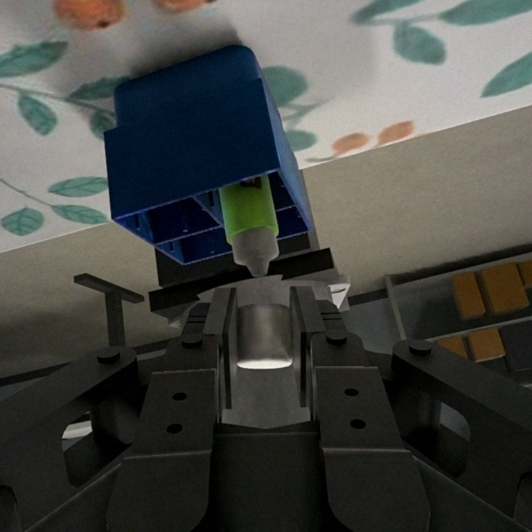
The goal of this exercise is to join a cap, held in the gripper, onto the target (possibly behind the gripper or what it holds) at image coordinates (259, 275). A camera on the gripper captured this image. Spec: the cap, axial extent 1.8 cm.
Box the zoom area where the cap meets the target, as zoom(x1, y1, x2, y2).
zoom(160, 250, 330, 420)
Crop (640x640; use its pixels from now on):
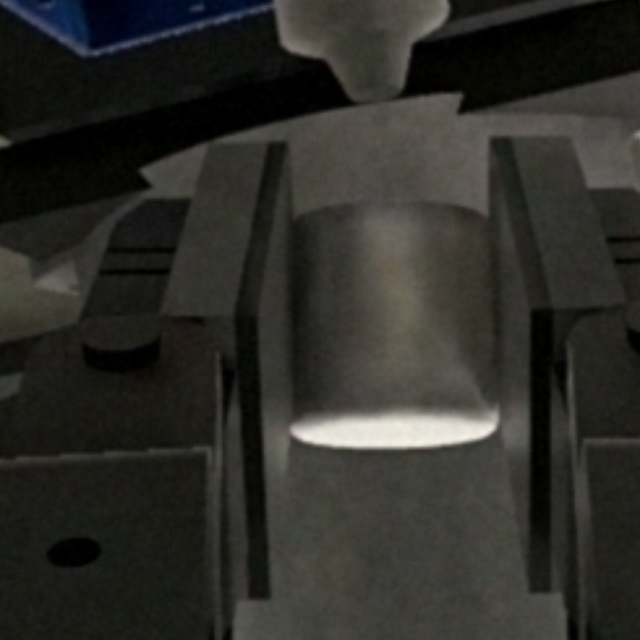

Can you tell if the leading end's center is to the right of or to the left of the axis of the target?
Left

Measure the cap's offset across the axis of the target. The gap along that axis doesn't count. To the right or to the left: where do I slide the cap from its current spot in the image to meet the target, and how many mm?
To the right, 1 mm
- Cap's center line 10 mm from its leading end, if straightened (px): [409, 336]
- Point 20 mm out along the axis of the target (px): [418, 317]
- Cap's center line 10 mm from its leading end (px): [391, 337]
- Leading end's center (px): [389, 224]

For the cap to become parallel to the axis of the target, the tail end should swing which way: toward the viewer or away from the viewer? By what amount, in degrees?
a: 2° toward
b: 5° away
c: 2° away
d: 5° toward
c

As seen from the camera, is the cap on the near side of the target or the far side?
far

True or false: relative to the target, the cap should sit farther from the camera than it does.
False
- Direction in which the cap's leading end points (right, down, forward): [-0.02, -0.94, 0.33]
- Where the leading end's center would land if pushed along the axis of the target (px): [368, 108]
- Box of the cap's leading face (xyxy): [288, 198, 490, 248]

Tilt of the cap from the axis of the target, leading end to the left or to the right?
Right

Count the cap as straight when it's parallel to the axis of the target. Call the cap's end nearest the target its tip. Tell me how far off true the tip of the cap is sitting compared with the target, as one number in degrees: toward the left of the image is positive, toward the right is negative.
-9°
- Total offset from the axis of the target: 4 mm
